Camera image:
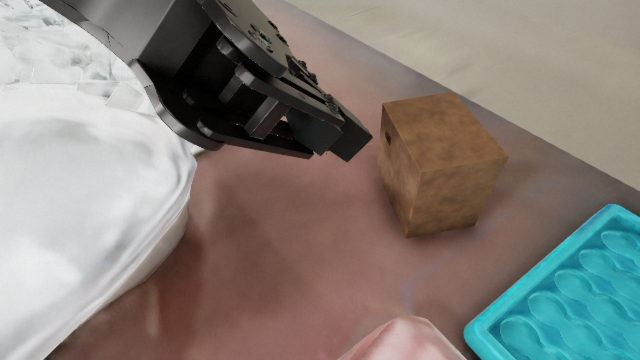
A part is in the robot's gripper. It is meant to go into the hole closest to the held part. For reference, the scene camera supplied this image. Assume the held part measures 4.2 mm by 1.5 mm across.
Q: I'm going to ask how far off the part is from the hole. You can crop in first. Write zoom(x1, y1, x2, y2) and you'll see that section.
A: zoom(320, 100, 420, 200)
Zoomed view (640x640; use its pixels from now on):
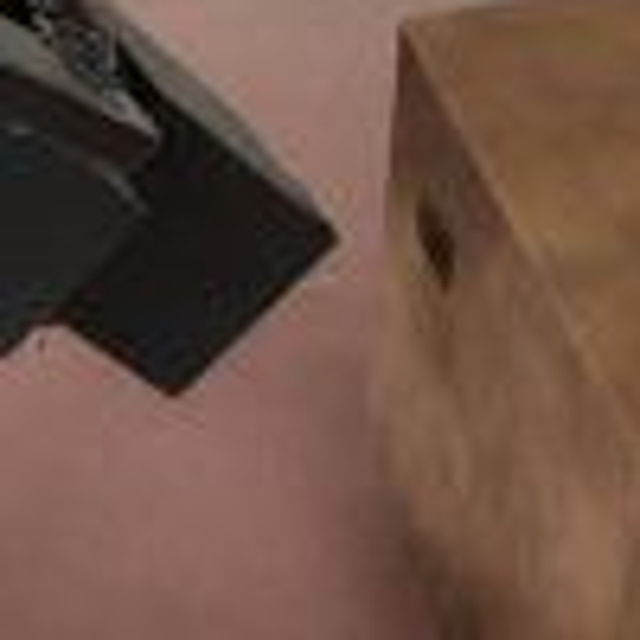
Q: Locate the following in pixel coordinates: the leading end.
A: (330, 259)
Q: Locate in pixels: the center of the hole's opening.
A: (434, 240)
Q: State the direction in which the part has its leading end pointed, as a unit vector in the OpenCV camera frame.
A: [0.97, -0.20, 0.15]
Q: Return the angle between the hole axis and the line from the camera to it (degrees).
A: 73°
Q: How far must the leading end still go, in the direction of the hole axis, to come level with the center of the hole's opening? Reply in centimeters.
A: 0.8 cm
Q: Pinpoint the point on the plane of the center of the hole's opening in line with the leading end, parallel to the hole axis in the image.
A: (436, 241)
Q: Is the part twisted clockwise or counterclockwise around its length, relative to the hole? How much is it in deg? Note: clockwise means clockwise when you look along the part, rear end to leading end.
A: Hard to tell from this view: somewhere between 23° clockwise and 26° counterclockwise. A closer look or another angle would help.
